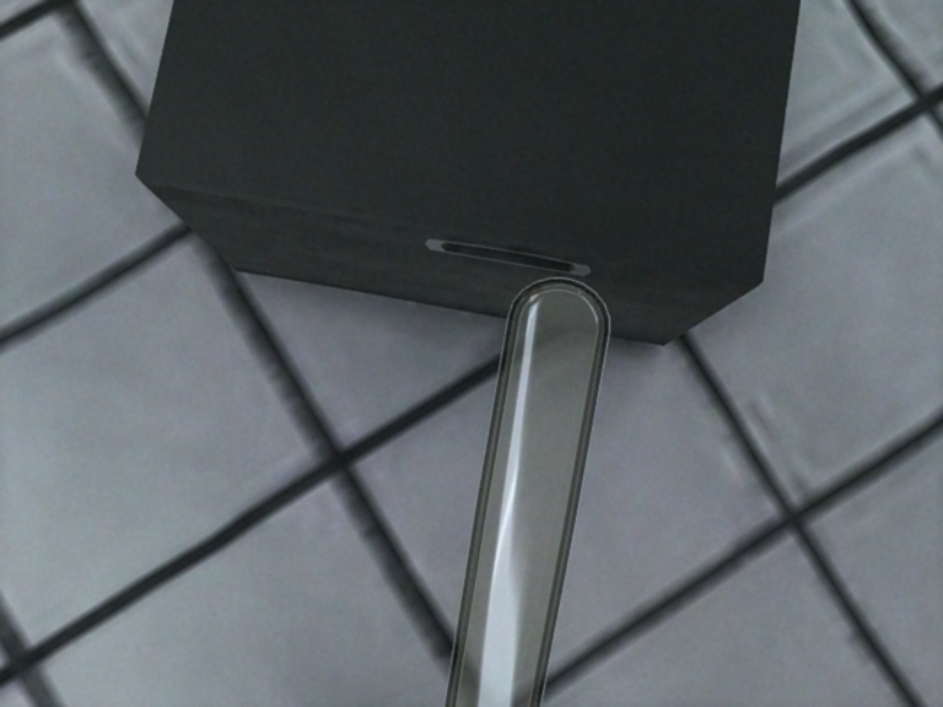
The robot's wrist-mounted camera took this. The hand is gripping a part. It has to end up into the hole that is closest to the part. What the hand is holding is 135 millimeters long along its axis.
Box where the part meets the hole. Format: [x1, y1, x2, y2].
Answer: [210, 177, 740, 707]
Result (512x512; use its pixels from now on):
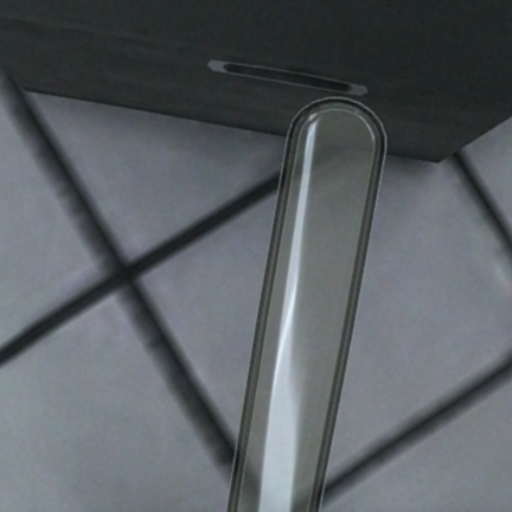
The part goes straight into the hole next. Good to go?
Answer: No. Tilt the part's tail end 10.8° toward the camera, pivoting on its leading end. Move the part 6.1 mm left and 3.5 mm toward the camera. Then guide it straight in.
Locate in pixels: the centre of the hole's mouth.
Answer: (287, 77)
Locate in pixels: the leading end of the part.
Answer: (344, 98)
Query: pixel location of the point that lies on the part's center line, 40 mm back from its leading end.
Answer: (281, 465)
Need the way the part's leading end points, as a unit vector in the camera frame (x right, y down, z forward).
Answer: [0.16, -0.98, -0.06]
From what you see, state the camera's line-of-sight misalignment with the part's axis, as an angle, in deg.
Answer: 88.1°
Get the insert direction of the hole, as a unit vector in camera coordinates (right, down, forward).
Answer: [0.17, -0.98, 0.13]
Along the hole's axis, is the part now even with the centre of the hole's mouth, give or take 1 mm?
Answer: Yes
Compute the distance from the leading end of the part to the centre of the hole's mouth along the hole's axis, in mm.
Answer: 0.4 mm
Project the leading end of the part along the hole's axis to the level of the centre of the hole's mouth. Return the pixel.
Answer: (344, 94)
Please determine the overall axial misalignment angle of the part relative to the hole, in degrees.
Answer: 10.8°
